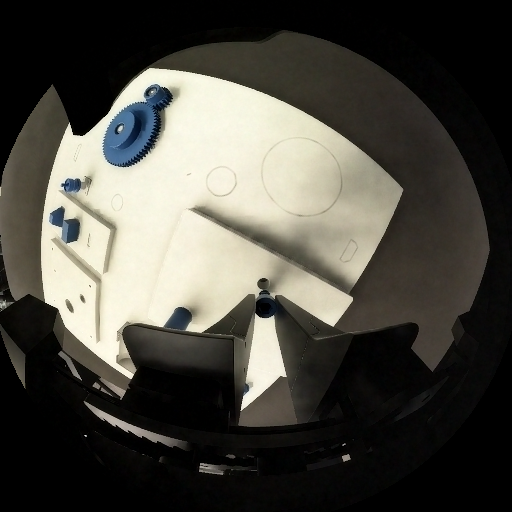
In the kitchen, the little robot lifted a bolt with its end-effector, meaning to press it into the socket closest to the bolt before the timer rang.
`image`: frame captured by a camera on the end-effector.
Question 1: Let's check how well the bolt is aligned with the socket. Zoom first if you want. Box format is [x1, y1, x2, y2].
[190, 240, 290, 340]
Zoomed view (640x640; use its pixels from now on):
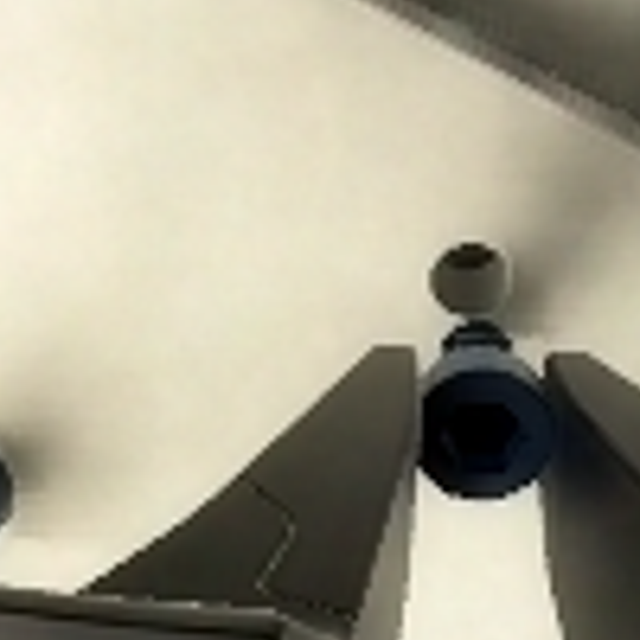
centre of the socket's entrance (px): (470, 281)
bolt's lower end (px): (476, 353)
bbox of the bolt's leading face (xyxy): [439, 318, 512, 388]
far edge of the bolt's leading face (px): (479, 389)
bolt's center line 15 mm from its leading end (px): (479, 393)
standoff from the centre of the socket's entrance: 5.2 mm
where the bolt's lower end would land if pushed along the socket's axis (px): (474, 333)

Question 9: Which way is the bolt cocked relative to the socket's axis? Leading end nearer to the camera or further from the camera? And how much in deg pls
11 degrees further

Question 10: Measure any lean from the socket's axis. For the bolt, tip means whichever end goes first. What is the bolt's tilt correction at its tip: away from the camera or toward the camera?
The tip needs 11° toward the camera.

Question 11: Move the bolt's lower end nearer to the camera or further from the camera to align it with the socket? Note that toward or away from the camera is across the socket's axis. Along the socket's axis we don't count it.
nearer

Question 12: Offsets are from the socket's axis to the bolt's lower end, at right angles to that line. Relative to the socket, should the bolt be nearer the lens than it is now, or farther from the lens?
Nearer
